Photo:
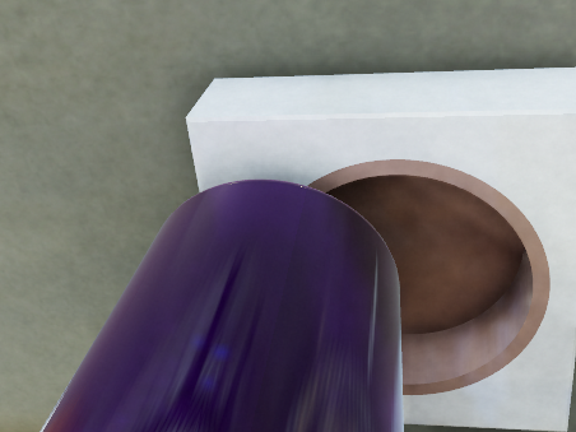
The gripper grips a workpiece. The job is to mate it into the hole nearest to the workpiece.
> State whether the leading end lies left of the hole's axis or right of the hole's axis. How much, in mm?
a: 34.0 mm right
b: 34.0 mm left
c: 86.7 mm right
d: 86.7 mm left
b
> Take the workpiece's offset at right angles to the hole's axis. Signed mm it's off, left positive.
34.0 mm
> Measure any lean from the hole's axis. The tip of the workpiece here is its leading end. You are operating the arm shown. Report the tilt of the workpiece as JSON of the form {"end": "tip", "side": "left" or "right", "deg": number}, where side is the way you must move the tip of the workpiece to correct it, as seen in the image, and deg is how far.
{"end": "tip", "side": "right", "deg": 1.9}
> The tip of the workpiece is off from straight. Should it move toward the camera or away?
away
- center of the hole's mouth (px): (399, 288)
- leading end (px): (276, 276)
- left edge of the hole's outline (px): (274, 262)
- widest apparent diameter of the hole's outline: 260 px
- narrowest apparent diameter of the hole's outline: 207 px
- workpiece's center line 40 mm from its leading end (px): (246, 390)
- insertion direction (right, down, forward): [0.15, -0.49, 0.86]
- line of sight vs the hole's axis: 36.7°
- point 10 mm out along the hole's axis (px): (398, 311)
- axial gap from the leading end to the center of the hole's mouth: 3.4 mm
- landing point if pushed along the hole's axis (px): (278, 269)
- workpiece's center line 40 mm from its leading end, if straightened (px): (242, 380)
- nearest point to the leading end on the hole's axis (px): (399, 295)
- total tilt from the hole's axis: 4.8°
